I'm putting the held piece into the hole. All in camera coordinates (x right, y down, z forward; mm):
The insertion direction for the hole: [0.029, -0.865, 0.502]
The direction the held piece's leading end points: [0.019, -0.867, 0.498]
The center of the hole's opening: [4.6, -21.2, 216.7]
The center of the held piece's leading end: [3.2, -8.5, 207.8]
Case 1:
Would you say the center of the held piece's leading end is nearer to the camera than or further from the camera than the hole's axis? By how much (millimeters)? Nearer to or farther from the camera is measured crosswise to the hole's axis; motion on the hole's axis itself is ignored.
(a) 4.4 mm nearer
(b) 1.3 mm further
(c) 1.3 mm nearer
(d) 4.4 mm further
c
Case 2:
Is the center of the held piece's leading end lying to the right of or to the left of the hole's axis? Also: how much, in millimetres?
1.0 mm left
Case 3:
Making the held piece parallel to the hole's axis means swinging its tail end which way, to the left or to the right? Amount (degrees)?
1 degree left
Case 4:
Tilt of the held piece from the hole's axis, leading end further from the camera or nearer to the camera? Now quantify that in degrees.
0 degrees
